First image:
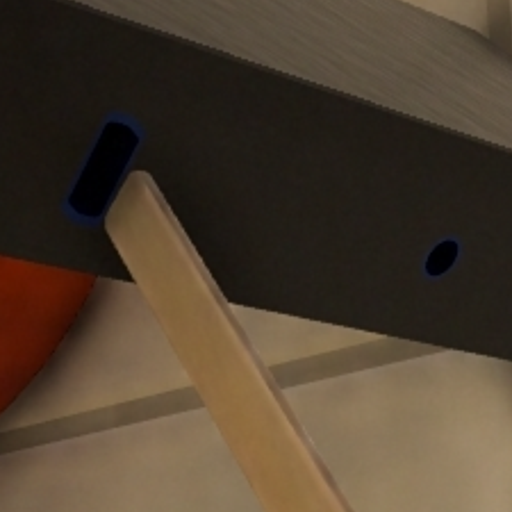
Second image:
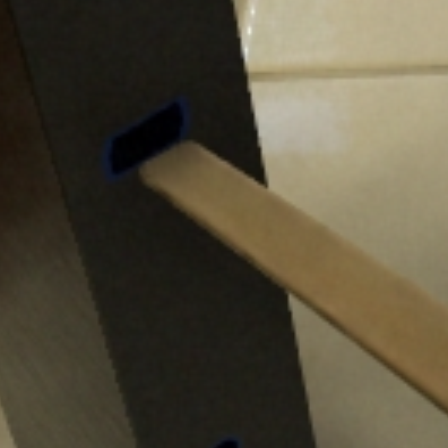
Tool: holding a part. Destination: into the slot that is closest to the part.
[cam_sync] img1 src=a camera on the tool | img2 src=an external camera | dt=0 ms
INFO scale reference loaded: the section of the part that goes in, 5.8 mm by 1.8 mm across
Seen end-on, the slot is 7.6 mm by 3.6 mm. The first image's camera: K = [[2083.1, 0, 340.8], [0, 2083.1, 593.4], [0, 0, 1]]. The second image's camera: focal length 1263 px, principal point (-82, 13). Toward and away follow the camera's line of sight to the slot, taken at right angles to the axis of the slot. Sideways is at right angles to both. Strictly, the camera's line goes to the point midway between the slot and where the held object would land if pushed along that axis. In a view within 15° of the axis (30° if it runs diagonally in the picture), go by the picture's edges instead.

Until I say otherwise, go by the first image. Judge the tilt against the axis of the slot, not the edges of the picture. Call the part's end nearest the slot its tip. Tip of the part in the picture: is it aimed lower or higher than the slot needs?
higher
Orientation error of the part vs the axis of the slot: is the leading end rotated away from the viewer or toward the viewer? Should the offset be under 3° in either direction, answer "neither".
Away
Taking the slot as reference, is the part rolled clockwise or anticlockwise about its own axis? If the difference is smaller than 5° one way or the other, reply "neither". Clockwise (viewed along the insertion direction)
neither
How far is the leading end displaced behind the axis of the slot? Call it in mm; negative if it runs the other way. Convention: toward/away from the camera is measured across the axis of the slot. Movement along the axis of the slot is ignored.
0
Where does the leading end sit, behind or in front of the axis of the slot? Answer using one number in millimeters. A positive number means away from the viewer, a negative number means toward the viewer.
0
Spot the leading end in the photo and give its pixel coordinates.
(124, 196)
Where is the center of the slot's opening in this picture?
(103, 170)
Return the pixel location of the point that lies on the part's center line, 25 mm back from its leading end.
(250, 413)
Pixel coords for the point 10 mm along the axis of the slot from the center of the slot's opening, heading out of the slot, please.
(178, 240)
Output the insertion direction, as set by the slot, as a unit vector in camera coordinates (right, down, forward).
[-0.59, -0.61, 0.53]
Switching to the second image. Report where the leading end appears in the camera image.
(165, 158)
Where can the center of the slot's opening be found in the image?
(146, 139)
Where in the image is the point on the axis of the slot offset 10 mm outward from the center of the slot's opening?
(223, 195)
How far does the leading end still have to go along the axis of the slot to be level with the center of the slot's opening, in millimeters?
3 mm
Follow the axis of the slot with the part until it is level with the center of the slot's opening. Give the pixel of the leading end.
(143, 142)
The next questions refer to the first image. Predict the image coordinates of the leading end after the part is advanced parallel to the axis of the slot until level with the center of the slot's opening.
(102, 175)
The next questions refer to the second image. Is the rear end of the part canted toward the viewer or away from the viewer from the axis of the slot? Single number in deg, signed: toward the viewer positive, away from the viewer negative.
12.9
